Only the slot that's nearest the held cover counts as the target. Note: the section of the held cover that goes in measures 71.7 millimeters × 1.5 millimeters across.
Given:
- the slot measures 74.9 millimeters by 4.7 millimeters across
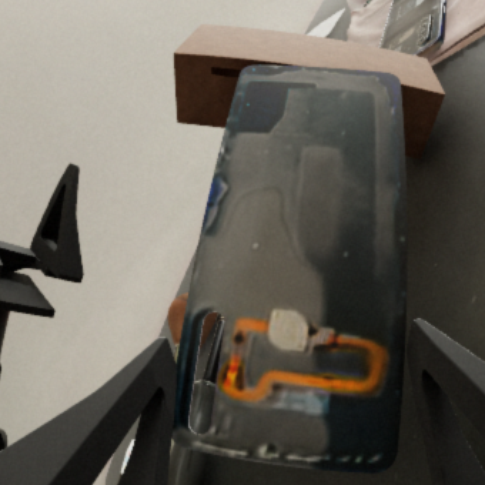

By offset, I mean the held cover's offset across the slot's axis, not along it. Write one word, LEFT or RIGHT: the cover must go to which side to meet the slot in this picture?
LEFT

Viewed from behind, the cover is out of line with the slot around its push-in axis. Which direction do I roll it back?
Clockwise

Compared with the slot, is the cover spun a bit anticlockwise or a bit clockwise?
anticlockwise

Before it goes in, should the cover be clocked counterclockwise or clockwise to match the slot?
clockwise

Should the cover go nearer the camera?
No

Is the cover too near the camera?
Yes

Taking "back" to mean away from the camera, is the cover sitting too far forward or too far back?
too far forward

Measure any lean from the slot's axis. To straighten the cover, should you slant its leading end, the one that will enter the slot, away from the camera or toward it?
away

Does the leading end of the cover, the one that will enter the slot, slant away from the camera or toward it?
toward

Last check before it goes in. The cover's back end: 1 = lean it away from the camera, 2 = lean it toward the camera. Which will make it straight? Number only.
2
